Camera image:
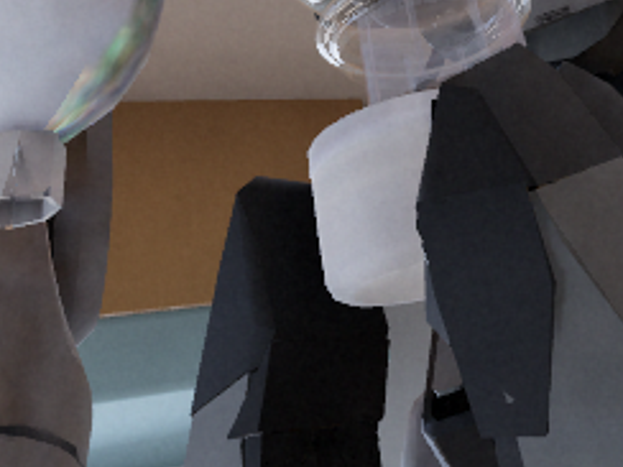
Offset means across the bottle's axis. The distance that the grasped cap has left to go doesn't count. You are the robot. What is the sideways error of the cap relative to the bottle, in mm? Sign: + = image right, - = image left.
-5.0 mm
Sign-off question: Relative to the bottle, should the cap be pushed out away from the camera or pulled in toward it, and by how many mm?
Out away from the camera, 3.6 mm
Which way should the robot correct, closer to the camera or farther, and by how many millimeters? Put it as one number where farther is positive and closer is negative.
+3.6 mm
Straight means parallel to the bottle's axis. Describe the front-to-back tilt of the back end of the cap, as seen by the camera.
Leaning away from the camera
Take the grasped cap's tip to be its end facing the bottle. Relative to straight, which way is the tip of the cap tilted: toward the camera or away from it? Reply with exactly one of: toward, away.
toward
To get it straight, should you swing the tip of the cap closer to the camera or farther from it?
farther
